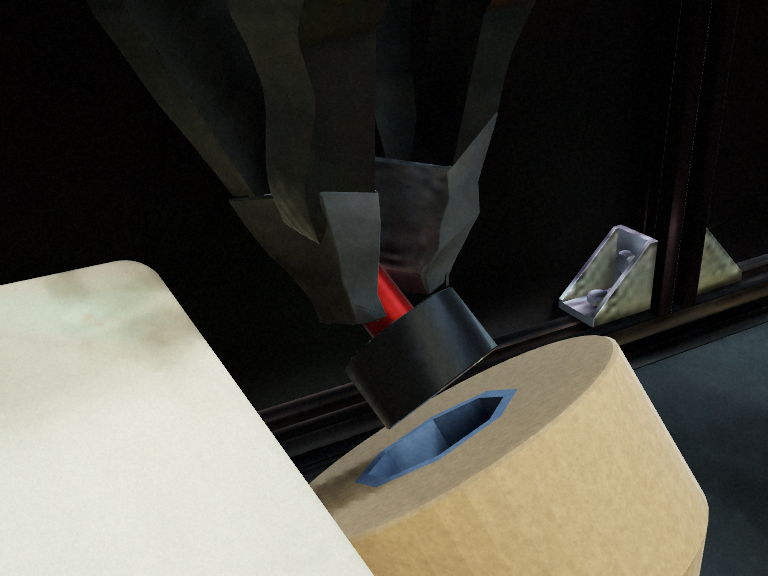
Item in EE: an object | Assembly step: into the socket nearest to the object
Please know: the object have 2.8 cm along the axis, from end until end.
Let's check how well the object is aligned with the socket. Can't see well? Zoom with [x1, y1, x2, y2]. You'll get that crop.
[280, 186, 670, 576]
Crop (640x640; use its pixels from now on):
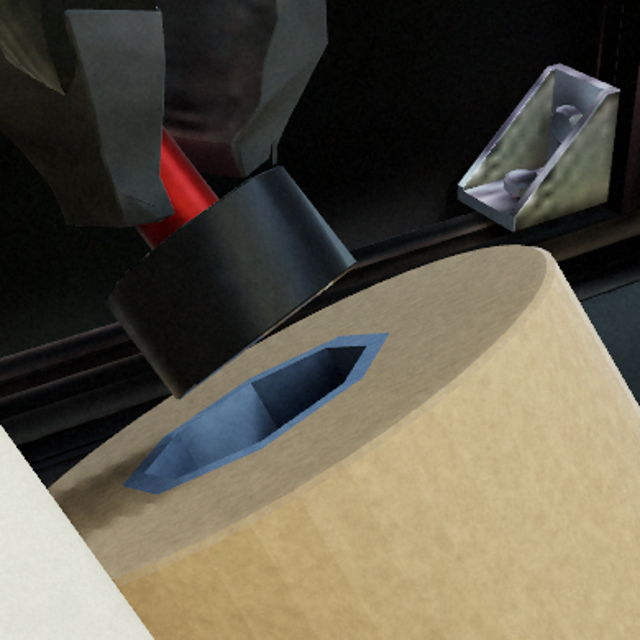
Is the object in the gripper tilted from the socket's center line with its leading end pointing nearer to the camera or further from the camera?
nearer
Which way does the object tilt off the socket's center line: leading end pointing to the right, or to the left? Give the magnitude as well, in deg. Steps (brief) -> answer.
Leading end at (267, 332)
10 mm back along its center line: (214, 262)
If it were straight, that would be at (223, 257)
The difference has a component of 10.2 px to the left
At about 8.74 px/mm, that's 10.2 / 8.74 = 1.2 mm
Its rear end leans asin(1.2 / 10) = 7° that way, so its leading end points to the right
Answer: 7 degrees right
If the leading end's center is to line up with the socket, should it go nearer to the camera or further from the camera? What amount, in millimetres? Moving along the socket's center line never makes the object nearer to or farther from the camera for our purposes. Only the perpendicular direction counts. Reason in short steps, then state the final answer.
Leading end at (267, 332), socket at (255, 409)
Gap along the axis ≈ 8.0 mm
Pushed straight in, it lands at (302, 392)
Its miss has a component of 9.6 px nearer to the camera
Scale that way ≈ 1.87 px/mm
Offset = 9.6 / 1.87 = 5.1 mm
Answer: 5.1 mm further
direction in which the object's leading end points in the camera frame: [0.60, 0.79, -0.14]
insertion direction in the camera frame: [0.50, 0.86, 0.04]
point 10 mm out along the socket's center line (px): (212, 336)
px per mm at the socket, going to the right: 8.5
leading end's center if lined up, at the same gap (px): (221, 351)
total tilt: 12 degrees
